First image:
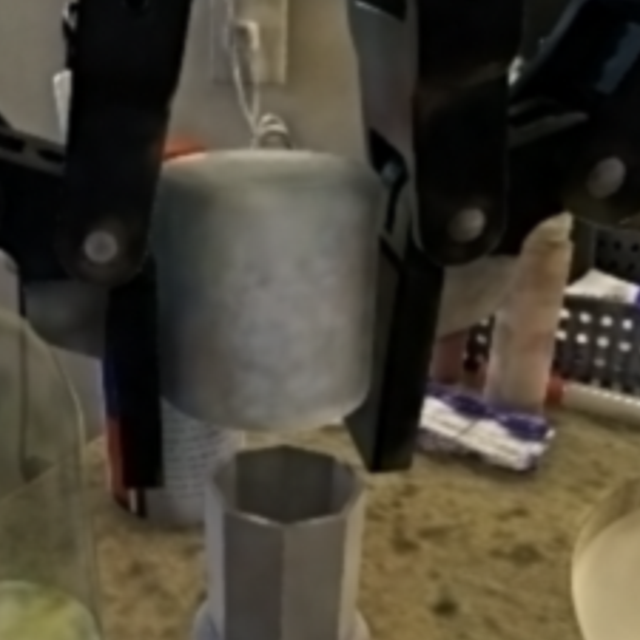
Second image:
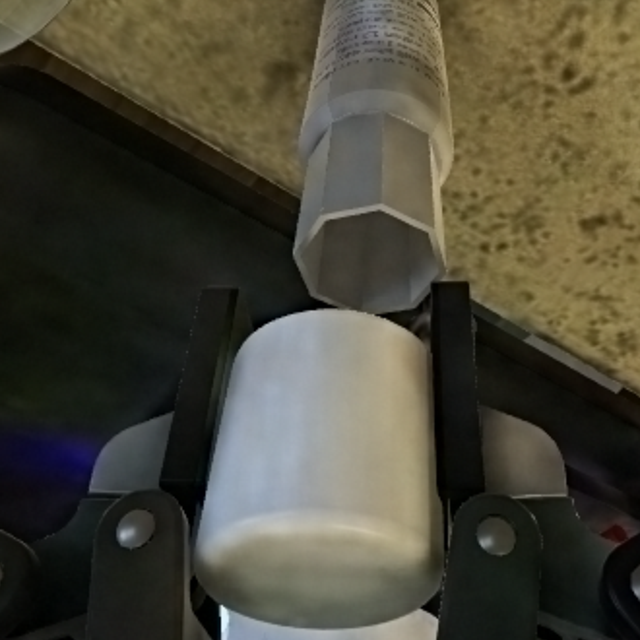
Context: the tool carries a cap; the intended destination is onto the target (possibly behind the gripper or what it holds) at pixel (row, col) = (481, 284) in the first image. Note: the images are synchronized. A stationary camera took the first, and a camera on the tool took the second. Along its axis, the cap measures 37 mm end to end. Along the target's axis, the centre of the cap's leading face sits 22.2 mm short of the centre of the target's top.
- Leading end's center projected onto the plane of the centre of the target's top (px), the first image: (259, 496)
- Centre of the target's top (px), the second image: (370, 264)
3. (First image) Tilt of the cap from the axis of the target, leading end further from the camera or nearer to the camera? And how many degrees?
1 degree further
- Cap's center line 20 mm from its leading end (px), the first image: (264, 273)
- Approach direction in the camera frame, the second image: [0.03, -0.62, 0.78]
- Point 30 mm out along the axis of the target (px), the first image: (289, 332)
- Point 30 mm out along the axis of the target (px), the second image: (365, 390)
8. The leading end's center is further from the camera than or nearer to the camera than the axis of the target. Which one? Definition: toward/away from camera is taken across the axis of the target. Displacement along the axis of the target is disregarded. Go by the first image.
Nearer
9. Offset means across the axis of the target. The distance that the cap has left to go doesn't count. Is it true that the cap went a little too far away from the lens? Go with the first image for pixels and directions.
No
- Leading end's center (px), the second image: (336, 370)
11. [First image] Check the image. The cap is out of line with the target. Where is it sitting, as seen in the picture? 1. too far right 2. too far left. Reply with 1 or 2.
2
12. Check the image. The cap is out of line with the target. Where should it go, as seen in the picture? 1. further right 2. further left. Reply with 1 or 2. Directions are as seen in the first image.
1
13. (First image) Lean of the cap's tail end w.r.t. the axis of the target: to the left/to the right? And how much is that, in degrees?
1 degree right
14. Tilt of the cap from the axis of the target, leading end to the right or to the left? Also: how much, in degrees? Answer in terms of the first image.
1 degree left
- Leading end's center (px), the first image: (261, 387)
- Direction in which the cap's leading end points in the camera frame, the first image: [0.02, 0.89, 0.45]
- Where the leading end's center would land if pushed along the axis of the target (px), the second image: (344, 281)
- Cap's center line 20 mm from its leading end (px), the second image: (330, 475)
